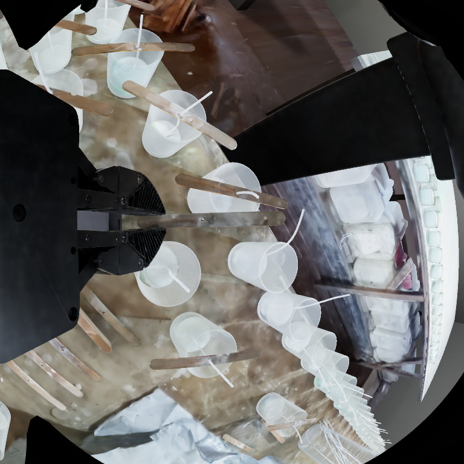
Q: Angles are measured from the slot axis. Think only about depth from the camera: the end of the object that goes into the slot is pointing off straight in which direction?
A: Away from the camera

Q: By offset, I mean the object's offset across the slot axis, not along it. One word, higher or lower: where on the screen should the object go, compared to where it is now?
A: lower

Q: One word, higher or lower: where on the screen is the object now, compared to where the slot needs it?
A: higher

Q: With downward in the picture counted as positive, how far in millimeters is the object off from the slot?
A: -3.2 mm
